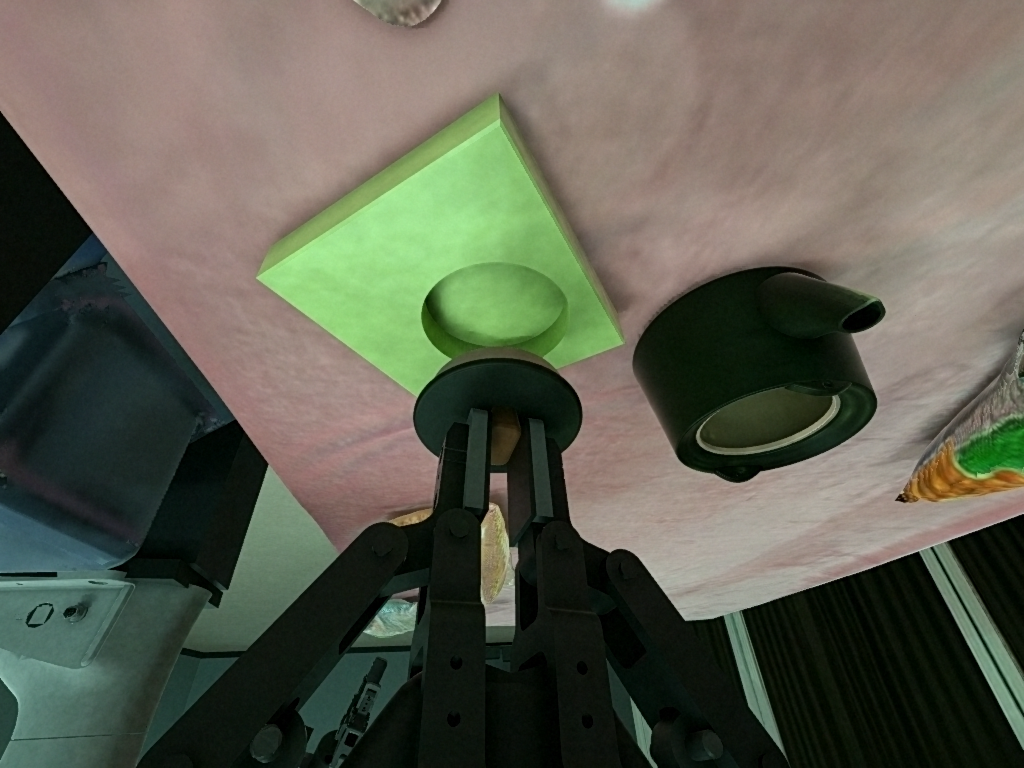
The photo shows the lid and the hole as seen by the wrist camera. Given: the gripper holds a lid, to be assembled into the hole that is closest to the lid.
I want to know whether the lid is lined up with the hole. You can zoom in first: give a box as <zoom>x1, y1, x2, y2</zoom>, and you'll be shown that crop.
<zoom>310, 220, 680, 590</zoom>
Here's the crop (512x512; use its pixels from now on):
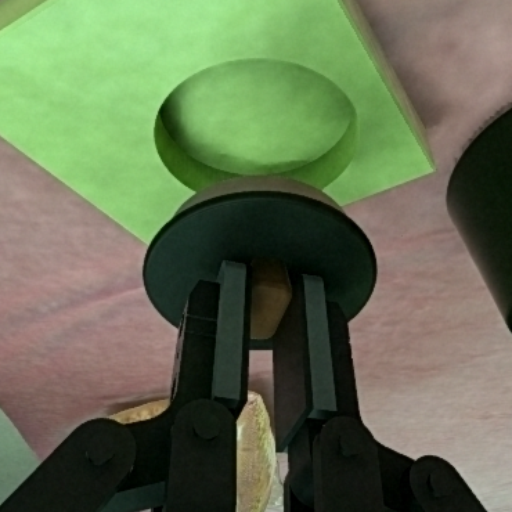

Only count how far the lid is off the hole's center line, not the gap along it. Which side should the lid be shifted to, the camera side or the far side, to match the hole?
The camera side, 4.9 mm.

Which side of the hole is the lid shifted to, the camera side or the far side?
The far side, 4.9 mm.

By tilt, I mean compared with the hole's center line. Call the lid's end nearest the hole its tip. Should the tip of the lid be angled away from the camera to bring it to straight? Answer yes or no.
no

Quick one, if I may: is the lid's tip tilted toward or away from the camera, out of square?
Away
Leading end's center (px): [260, 246]
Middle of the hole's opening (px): [257, 142]
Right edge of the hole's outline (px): [359, 140]
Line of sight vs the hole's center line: 45°
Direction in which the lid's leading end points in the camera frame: [-0.03, -0.70, 0.72]

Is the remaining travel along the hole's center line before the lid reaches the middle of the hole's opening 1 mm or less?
No
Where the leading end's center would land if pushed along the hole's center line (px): [258, 153]
